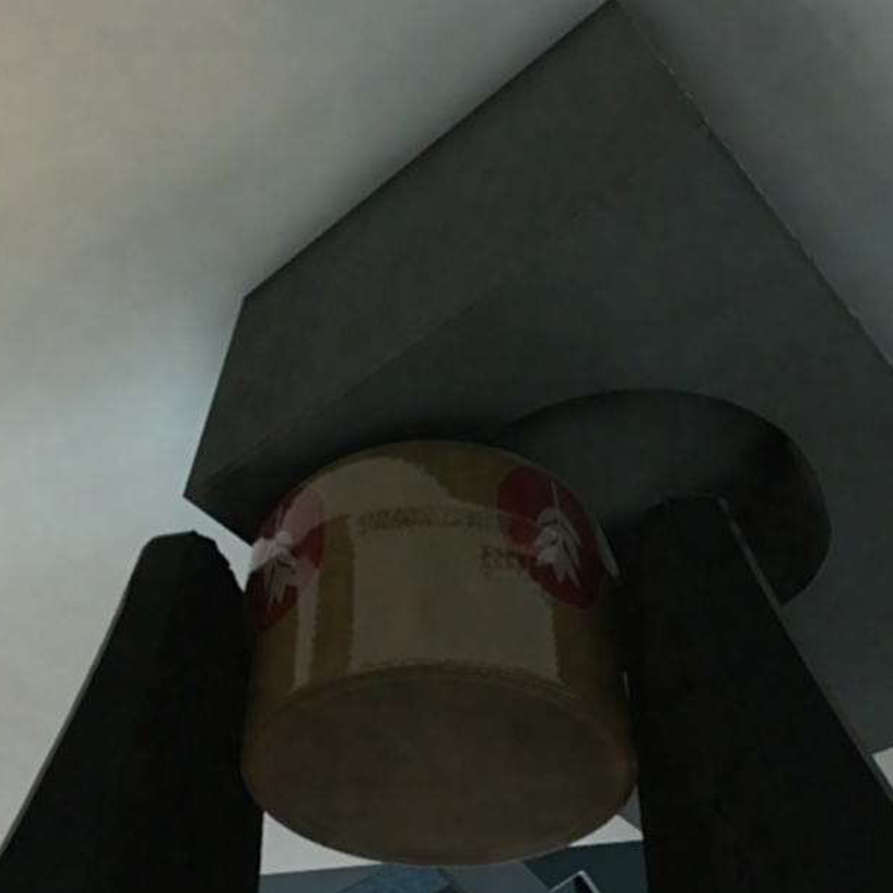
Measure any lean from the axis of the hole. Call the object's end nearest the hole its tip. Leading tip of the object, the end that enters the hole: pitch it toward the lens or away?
Away
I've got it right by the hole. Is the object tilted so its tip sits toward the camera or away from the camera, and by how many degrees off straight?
Tip toward the camera, 2°
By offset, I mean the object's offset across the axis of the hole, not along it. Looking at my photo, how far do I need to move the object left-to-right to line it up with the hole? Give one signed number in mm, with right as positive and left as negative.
+18.7 mm
